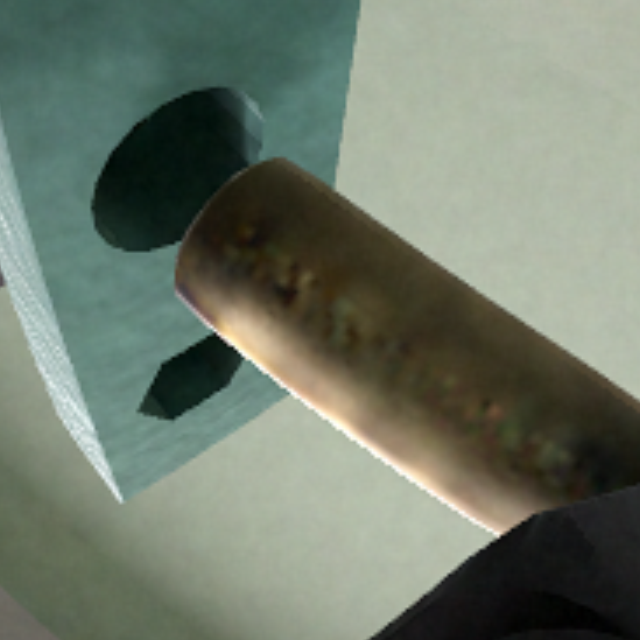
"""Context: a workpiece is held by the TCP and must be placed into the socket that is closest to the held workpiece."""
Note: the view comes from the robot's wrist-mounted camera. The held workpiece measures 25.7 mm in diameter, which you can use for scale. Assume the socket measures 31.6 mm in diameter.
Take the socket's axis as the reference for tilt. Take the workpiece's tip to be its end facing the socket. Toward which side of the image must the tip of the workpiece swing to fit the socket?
Right

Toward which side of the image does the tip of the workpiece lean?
Left

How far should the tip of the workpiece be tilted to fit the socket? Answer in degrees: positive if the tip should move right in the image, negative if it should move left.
+8°

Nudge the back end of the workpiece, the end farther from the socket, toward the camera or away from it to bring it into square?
Toward the camera

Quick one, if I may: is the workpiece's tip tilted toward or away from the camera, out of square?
Toward

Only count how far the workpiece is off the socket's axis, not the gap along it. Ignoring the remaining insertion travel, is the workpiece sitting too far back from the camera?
No.

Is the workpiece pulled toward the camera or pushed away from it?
pulled

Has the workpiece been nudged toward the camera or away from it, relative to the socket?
Toward it
